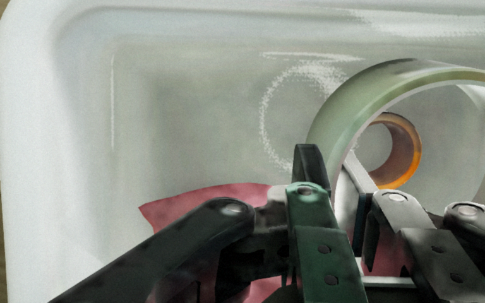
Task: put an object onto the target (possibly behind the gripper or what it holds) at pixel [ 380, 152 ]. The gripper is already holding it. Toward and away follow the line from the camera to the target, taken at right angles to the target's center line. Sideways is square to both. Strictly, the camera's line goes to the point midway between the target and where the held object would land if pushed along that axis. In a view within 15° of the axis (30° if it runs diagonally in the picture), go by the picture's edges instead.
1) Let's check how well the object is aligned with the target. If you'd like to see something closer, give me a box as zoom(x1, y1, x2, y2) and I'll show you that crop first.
zoom(185, 3, 485, 303)
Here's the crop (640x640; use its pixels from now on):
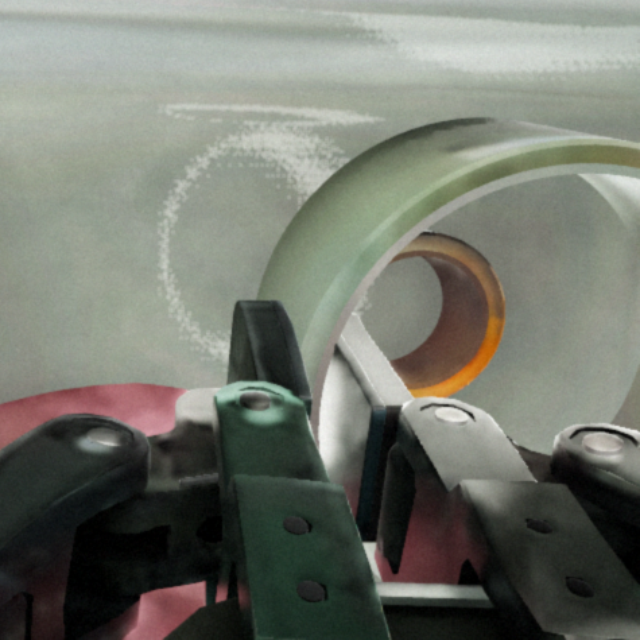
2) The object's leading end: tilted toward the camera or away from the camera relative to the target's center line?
away
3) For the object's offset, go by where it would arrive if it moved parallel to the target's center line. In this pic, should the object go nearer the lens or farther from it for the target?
Farther
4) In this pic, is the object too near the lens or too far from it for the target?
Too near
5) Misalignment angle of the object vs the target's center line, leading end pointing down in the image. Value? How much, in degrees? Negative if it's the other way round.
-6.6
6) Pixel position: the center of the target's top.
[416, 319]
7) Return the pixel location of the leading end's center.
[460, 337]
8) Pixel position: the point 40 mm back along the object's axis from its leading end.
[542, 406]
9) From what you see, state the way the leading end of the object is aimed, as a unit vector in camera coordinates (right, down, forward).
[-0.01, -0.26, 0.96]
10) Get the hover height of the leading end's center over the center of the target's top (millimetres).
46.3 mm
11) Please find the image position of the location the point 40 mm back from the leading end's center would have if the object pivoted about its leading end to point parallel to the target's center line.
[571, 389]
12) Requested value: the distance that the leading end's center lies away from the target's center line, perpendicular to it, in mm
12.2 mm
